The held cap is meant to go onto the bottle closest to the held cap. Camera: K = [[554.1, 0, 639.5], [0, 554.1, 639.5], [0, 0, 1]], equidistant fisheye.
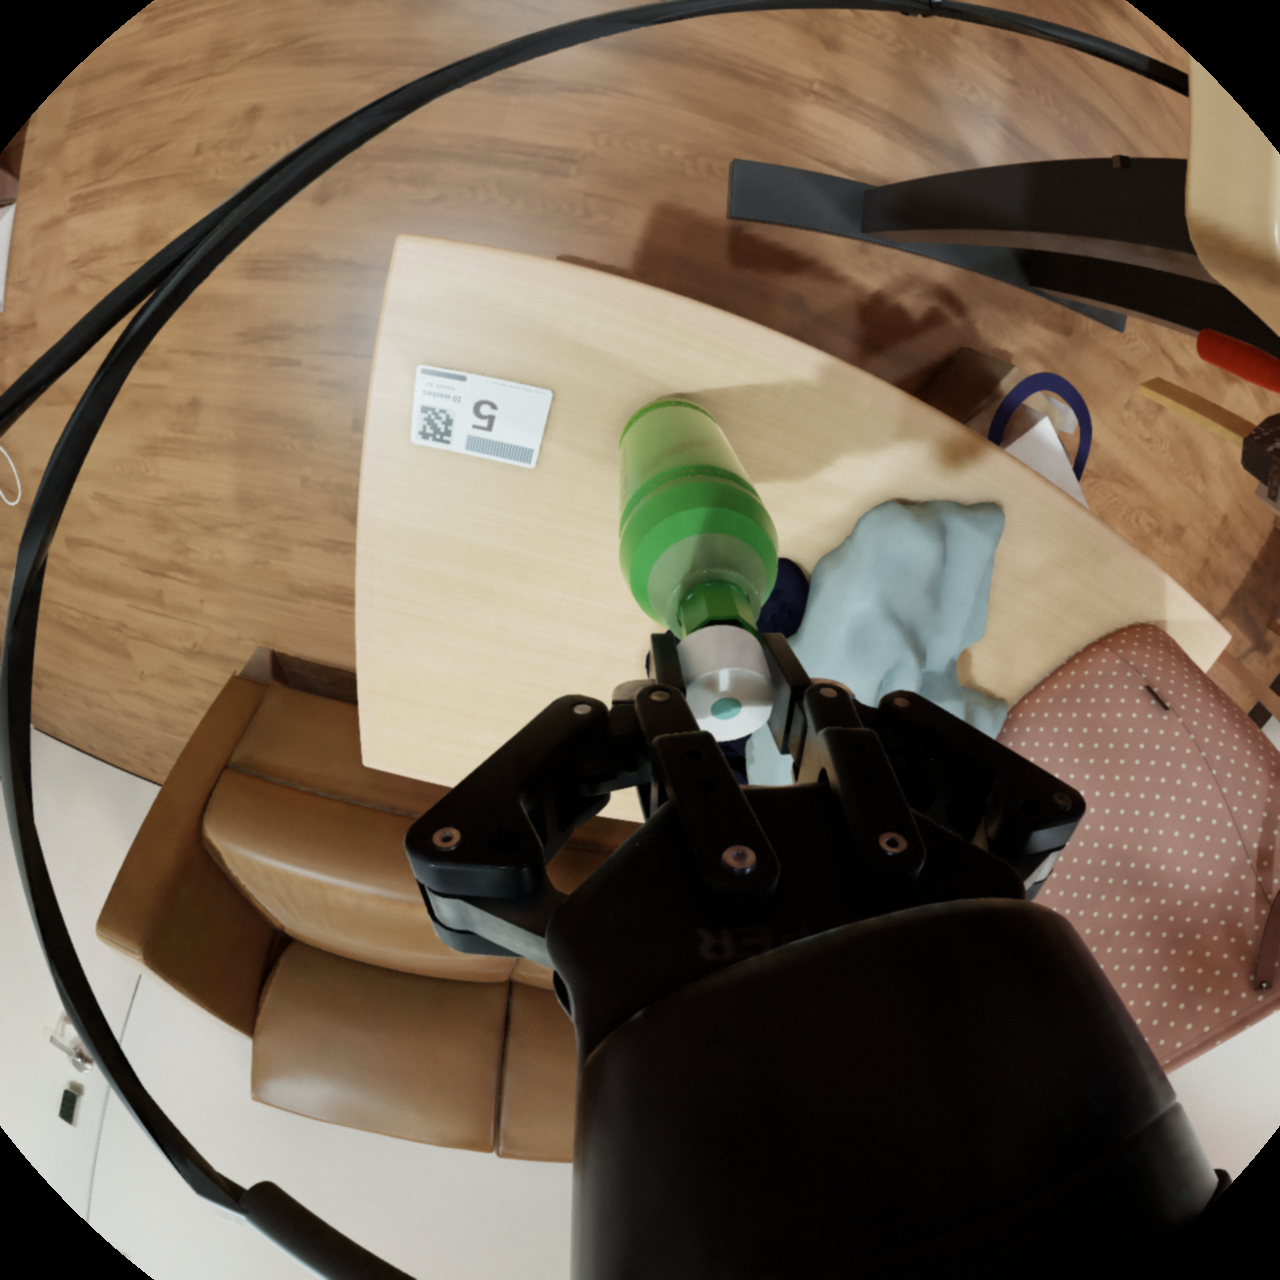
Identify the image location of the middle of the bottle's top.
(721, 645)
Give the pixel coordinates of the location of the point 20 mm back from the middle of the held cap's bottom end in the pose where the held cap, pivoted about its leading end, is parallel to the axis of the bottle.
(725, 706)
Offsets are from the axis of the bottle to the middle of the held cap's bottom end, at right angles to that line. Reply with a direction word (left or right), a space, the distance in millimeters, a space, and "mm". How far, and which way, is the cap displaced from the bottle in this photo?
left 2.8 mm
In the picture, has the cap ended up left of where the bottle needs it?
Yes
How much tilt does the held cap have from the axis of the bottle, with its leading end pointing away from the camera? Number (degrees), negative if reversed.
-1
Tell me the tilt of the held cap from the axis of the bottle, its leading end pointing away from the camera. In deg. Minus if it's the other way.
-1
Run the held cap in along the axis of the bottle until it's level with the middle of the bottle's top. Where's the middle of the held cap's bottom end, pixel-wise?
(714, 650)
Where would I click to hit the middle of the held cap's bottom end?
(716, 661)
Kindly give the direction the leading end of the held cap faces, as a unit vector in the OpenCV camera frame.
[-0.04, -0.62, 0.78]
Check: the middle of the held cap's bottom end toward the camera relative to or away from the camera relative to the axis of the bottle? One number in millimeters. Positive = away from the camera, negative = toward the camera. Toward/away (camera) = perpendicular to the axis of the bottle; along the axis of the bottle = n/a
1.6
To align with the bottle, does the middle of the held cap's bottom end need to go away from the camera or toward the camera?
Toward
